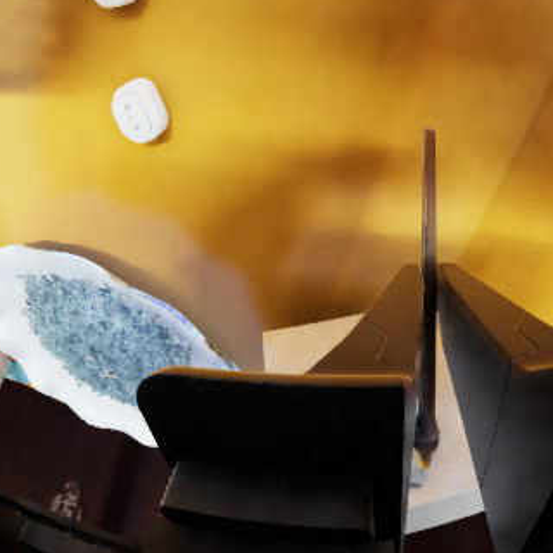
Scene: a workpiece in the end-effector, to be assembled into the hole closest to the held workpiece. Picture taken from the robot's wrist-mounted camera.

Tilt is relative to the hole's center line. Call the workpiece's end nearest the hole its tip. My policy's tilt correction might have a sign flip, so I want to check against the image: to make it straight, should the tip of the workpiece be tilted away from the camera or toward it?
The tip should be tilted away from the camera.

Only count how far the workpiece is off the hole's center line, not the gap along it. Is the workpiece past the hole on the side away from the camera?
Yes

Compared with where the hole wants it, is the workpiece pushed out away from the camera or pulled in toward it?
Pushed out

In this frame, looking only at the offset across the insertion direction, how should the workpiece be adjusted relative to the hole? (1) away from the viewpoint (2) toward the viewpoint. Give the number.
2

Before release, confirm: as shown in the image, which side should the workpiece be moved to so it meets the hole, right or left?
Left
